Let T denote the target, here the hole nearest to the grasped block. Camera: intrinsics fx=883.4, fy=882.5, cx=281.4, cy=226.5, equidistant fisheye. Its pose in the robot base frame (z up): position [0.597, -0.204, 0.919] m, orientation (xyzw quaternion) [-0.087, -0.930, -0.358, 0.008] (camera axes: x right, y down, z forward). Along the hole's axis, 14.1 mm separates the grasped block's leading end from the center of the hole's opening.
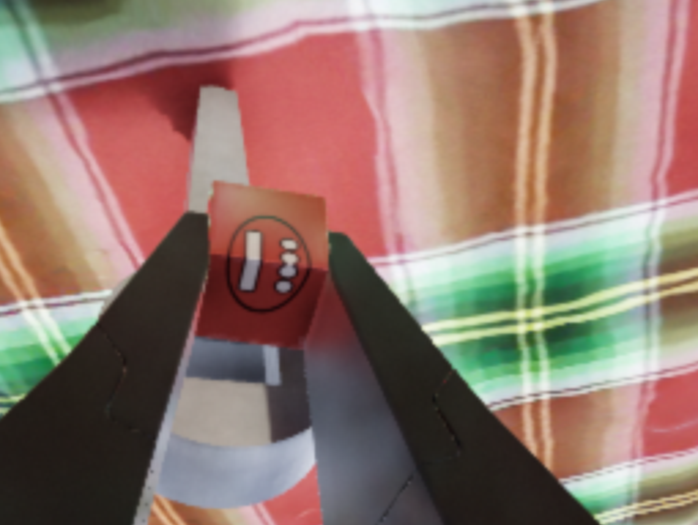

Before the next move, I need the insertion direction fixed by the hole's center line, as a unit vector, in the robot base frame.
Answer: [0.35, 0.94, 0.00]

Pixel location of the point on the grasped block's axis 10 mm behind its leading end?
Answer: [260, 259]

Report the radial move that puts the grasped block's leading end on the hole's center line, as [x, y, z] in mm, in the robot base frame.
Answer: [1.3, -0.5, -4.6]

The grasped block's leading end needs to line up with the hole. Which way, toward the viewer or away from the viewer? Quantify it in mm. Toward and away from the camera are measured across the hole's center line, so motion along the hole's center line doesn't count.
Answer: Away, 4 mm

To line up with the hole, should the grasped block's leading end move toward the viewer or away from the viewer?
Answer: Away

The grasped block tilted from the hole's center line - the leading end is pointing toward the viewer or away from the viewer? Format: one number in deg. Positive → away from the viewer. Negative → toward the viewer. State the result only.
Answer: -1

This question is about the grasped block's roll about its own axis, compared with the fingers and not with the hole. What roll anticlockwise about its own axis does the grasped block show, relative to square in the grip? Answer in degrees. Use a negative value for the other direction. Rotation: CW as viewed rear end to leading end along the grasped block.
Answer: 0

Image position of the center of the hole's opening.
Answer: [225, 340]

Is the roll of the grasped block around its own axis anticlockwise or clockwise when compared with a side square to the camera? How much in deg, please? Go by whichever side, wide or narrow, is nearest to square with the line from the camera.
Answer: Anticlockwise, 9°

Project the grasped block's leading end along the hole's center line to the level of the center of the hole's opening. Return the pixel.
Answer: [234, 361]

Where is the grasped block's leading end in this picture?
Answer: [248, 305]
